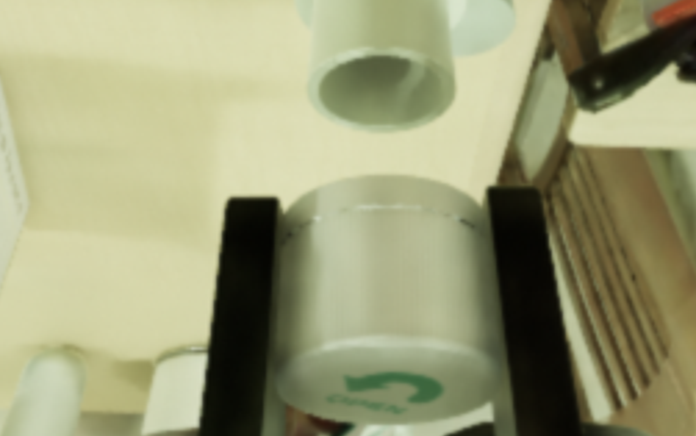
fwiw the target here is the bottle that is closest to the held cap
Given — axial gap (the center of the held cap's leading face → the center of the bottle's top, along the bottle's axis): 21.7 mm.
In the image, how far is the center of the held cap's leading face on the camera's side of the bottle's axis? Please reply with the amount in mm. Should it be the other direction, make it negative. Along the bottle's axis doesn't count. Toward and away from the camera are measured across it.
-2.4
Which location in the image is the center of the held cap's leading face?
[384, 229]
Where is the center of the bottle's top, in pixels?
[381, 94]
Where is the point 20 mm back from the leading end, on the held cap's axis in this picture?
[388, 383]
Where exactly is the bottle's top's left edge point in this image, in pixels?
[305, 94]
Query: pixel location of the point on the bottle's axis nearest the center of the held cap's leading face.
[382, 222]
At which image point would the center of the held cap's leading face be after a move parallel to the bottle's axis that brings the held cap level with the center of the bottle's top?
[383, 102]
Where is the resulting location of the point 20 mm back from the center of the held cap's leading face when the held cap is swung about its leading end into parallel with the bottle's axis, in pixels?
[386, 386]
